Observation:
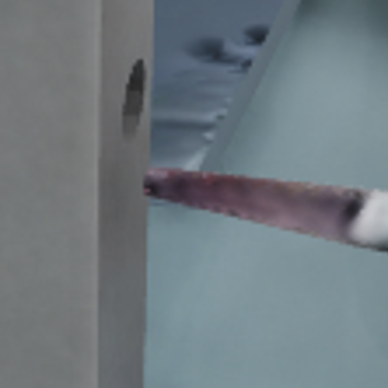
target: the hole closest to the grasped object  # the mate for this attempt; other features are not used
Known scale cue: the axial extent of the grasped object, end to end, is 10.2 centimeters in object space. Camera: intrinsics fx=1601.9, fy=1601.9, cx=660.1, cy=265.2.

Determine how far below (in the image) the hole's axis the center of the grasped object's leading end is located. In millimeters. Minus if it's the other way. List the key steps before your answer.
Leading end at [149, 181], hole at [133, 103]
Gap along the axis ≈ 3.5 mm
Pushed straight in, it lands at [119, 176]
Its miss has a component of 74.8 px down in the image
Scale that way ≈ 8.38 px/mm
Offset = 74.8 / 8.38 = 8.9 mm
Answer: 8.9
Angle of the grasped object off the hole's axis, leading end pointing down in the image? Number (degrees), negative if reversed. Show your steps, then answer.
Leading end at [149, 181]
20 mm back along its center line: [313, 209]
If it were straight, that would be at [319, 206]
The difference has a component of 3.6 px down in the image
At about 8.37 px/mm, that's 3.6 / 8.37 = 0.4 mm
Its back end leans asin(0.4 / 20) = 1° that way, so its leading end points up in the image
Answer: -1
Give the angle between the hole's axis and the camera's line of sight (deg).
78
